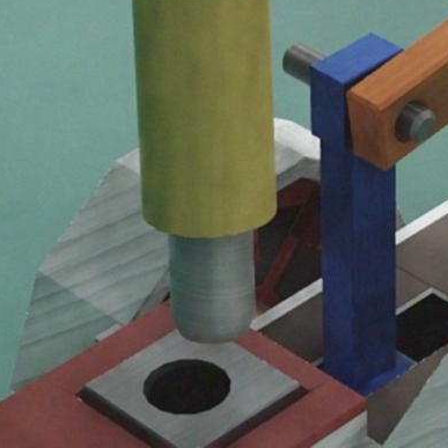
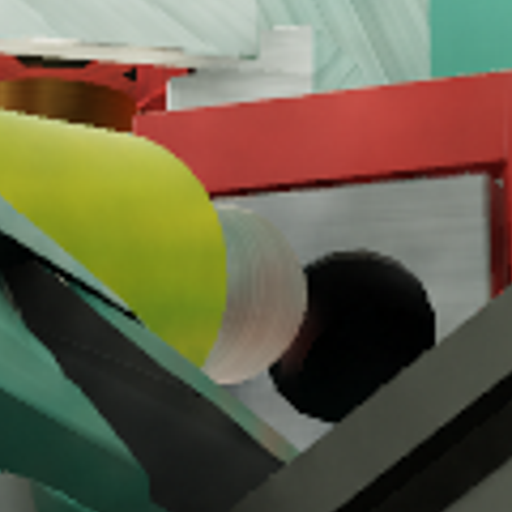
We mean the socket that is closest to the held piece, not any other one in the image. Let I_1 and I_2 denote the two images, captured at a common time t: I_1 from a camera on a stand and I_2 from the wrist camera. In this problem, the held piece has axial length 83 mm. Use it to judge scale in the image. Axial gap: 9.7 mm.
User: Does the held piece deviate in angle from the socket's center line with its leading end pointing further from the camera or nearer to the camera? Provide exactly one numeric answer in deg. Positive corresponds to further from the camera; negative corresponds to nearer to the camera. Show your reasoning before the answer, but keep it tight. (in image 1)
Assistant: If it were straight, the held piece would be seen about 52° from end-on
It's seen about 66° from end-on
Its back end leans 66 - 52 = 14° further from the camera, so its leading end points nearer to the camera
=> -14
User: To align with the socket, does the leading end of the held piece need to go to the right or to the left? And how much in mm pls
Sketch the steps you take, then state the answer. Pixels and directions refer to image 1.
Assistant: Leading end at [213, 329], socket at [187, 386]
Gap along the axis ≈ 9.7 mm
Pushed straight in, it lands at [216, 375]
Its miss has a component of 29.7 px to the right
Scale that way ≈ 5.98 px/mm
Offset = 29.7 / 5.98 = 5.0 mm
=> left, 5.0 mm
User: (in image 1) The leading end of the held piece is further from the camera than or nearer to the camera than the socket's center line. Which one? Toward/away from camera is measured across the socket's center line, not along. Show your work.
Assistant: Image 1: leading end at [213, 329], socket at [187, 386]
Image 2: leading end at [243, 297], socket at [348, 336]
Let g be the gap along the axis, d the offset away from image 1's camera, and s the offset to the right in image 1
s ≈ 5.0 mm
In image 1 it looks 9.2 mm out along the axis: 0.77 g + 0.63 d = 9.2
In image 2 it looks 2.3 mm across the axis (down is positive): 1.0 d - 0.06 s = 2.3
Solving: g = 9.8 mm, d = 2.6 mm
=> further
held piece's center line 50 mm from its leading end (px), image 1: [202, 44]
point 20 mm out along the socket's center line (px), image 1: [181, 291]
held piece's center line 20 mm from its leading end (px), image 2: [108, 281]
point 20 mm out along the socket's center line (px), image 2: [262, 274]
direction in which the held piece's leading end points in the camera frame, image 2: [0.53, 0.08, 0.85]
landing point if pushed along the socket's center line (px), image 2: [285, 325]
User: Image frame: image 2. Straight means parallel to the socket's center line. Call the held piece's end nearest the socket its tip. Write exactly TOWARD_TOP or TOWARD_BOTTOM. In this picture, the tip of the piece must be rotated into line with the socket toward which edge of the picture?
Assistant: TOWARD_BOTTOM
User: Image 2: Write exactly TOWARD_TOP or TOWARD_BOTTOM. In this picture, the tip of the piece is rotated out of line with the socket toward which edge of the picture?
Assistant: TOWARD_TOP
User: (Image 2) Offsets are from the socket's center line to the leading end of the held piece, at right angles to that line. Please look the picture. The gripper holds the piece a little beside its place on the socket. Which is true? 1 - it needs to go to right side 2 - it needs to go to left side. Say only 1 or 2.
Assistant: 1
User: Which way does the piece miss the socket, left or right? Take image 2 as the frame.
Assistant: left
